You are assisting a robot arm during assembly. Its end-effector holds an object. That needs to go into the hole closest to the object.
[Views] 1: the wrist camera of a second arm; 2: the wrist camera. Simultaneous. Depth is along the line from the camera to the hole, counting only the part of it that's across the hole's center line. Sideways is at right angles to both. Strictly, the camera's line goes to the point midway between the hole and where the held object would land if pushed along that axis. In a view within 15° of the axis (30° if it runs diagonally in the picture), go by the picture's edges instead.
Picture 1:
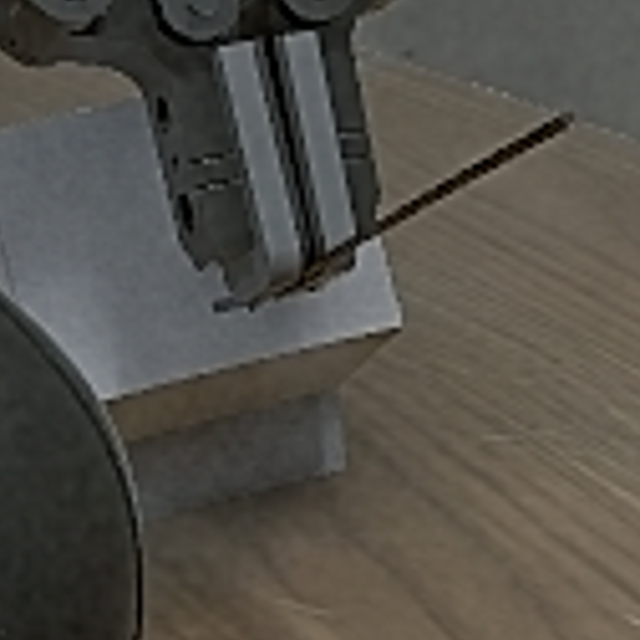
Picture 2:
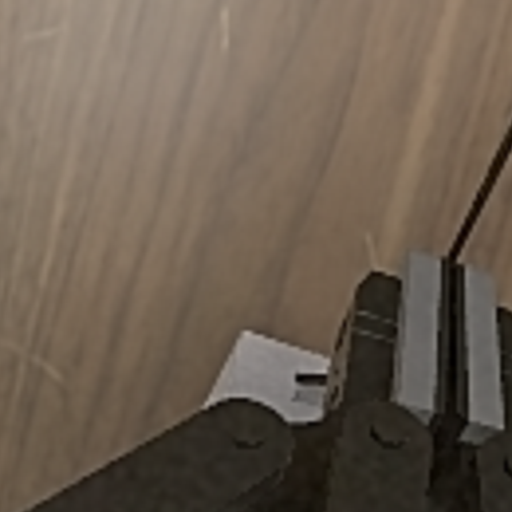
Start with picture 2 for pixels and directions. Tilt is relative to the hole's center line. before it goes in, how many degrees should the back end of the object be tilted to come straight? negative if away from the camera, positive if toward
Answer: +4.0°
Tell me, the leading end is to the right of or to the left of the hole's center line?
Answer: Left
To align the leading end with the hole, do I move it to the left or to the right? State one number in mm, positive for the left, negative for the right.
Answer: -2.7
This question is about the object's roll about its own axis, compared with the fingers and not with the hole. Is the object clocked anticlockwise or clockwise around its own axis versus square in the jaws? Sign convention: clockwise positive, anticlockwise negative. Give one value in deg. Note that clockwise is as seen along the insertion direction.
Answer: -16.6
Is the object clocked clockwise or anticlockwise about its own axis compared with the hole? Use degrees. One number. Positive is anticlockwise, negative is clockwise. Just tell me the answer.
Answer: 16.5
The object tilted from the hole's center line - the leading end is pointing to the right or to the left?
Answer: Right
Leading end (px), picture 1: (291, 284)
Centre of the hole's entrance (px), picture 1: (267, 294)
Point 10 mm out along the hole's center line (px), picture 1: (281, 278)
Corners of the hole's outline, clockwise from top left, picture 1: (209, 301), (321, 275), (325, 288), (213, 314)
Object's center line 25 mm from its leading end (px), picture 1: (343, 252)
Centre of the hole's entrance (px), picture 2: (344, 410)
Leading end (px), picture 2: (342, 386)
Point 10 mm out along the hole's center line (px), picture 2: (364, 380)
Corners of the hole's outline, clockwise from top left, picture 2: (295, 389), (395, 420), (394, 431), (293, 399)
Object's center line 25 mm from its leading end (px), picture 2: (387, 287)
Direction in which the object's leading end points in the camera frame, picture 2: [-0.33, 0.71, 0.62]
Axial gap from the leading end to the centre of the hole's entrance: 5.9 mm
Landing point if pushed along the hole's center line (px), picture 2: (331, 404)
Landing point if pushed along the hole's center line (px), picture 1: (283, 293)
